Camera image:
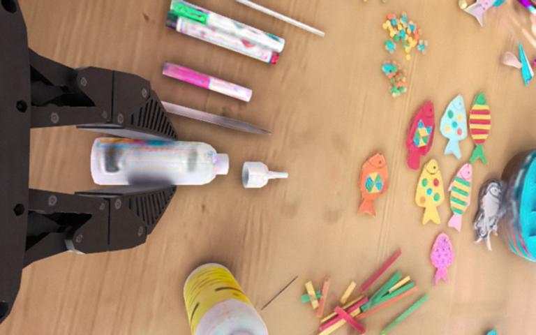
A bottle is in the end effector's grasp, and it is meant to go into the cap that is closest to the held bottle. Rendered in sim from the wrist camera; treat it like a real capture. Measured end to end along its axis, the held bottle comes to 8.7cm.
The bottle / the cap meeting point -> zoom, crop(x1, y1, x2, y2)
crop(140, 90, 280, 230)
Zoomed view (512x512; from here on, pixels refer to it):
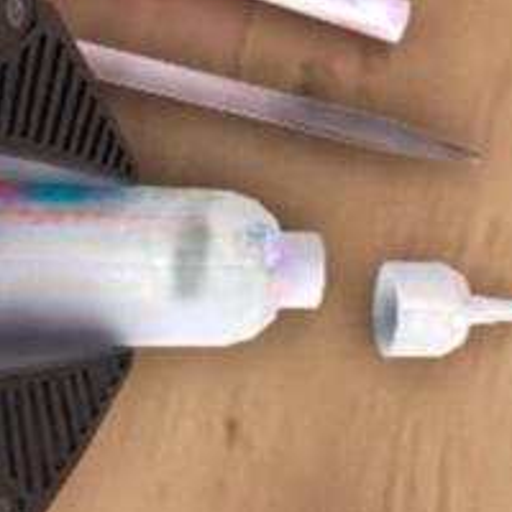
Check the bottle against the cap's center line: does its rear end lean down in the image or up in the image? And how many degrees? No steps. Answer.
0°
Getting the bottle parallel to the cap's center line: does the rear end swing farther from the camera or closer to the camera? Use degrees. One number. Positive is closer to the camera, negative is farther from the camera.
0
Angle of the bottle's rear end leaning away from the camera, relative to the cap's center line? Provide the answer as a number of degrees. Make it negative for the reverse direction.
0
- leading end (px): [315, 270]
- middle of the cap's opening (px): [386, 308]
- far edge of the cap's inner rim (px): [374, 307]
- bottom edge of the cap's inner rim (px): [385, 348]
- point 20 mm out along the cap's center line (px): [291, 307]
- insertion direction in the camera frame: [0.93, 0.02, 0.36]
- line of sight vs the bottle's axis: 77°
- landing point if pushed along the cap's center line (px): [384, 272]
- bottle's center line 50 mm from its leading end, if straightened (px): [55, 263]
